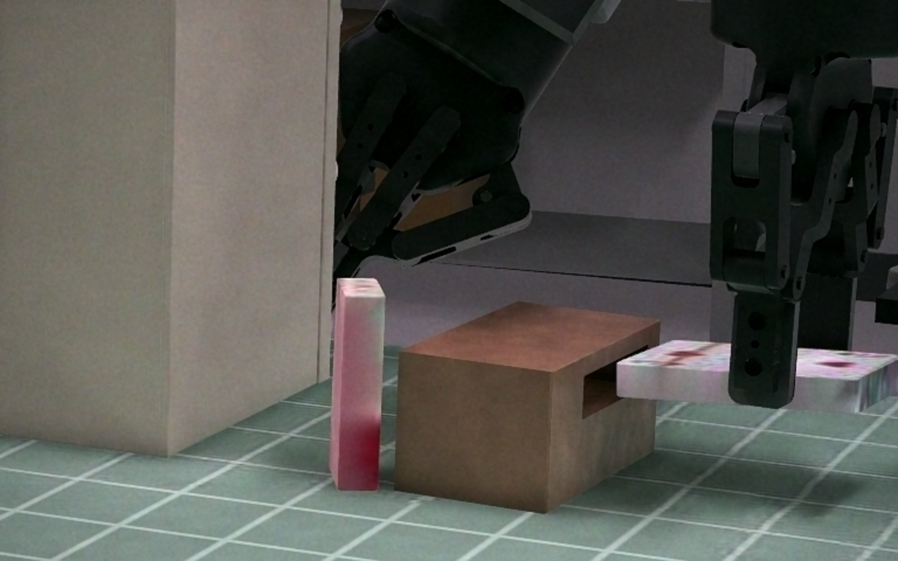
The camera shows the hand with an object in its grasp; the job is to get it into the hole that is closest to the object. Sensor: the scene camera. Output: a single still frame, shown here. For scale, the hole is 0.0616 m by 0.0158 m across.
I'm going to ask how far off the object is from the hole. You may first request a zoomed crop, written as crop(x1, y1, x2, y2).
crop(468, 130, 898, 560)
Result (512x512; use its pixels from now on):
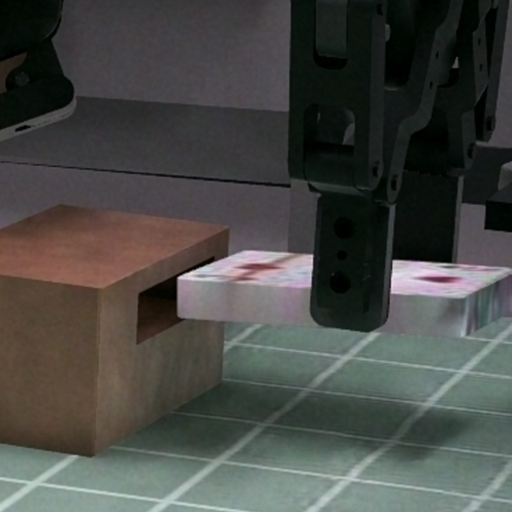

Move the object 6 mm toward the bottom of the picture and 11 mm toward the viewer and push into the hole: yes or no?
No. Swing the object's back end 3.4° toward the bottom of the picture, pivoting on its leading end. Then make that move, and slide it straight in.

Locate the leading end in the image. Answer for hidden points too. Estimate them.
[209, 283]

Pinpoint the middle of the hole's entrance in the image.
[176, 299]

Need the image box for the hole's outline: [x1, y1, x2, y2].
[136, 255, 214, 345]

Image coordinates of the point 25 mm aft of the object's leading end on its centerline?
[286, 288]

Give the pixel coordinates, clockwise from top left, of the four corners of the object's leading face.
[175, 277], [242, 249], [241, 288], [174, 317]

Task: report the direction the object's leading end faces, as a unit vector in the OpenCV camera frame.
[-0.91, -0.06, 0.41]

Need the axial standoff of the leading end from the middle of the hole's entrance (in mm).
6

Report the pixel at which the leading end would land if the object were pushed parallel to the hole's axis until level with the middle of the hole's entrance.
[192, 280]

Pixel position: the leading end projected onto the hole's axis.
[193, 301]

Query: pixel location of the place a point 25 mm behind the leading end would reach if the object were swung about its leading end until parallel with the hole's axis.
[286, 293]

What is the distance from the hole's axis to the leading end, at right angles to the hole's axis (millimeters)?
13
